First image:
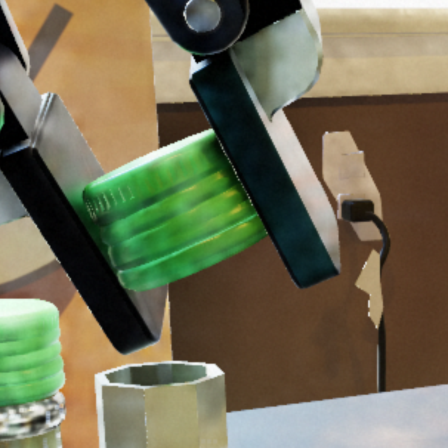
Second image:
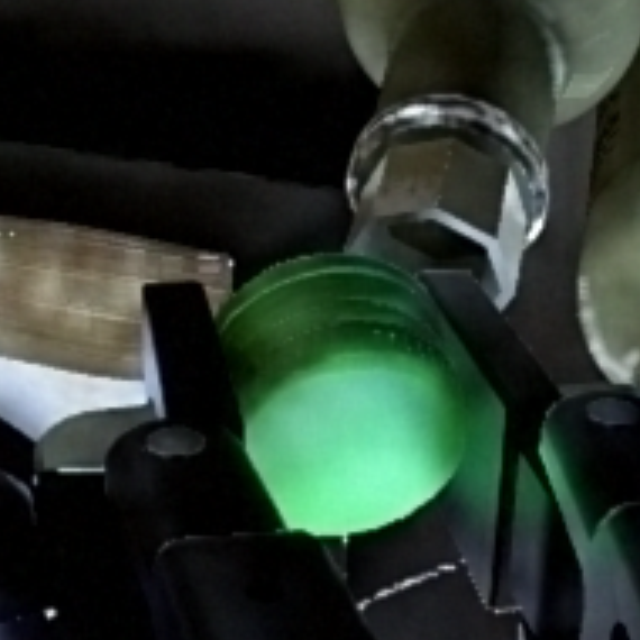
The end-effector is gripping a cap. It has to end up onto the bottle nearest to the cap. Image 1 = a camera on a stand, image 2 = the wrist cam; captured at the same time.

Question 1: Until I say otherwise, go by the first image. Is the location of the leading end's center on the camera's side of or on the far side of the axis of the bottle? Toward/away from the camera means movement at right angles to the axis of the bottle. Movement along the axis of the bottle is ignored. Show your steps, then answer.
The first image: leading end at [204, 260], bottle at [158, 374]
The second image: leading end at [320, 341], bottle at [427, 278]
Let g be the gap along the axis, d the offset away from the first image's camera, and s the offset to the right in the first image
s ≈ 7.9 mm
In the first image it looks 16.8 mm out along the axis: 0.98 g + 0.2 d = 16.8
In the second image it looks 9.2 mm out along the axis: 0.65 g + 0.72 d + 0.23 s = 9.2
Solving: g = 18.4 mm, d = -6.4 mm
=> Camera's side

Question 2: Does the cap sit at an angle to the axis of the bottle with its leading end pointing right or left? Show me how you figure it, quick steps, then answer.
Leading end at [204, 260]
10 mm back along its center line: [176, 199]
If it were straight, that would be at [200, 193]
The difference has a component of 24.6 px left
At about 6.73 px/mm, that's 24.6 / 6.73 = 3.7 mm
Its back end leans asin(3.7 / 10) = 22° that way, so its leading end points right
=> Right
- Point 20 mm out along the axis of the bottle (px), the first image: [151, 247]
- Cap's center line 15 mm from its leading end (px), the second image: [344, 439]
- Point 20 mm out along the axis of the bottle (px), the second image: [398, 397]
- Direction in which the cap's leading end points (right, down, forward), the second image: [-0.01, -0.63, 0.77]
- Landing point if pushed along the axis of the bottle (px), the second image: [353, 234]
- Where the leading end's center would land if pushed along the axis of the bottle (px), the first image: [210, 379]

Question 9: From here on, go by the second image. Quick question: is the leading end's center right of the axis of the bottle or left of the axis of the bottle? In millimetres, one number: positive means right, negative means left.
-9.6

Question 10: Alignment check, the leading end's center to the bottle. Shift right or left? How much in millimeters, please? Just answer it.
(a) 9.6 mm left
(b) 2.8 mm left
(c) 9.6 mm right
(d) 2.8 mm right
c
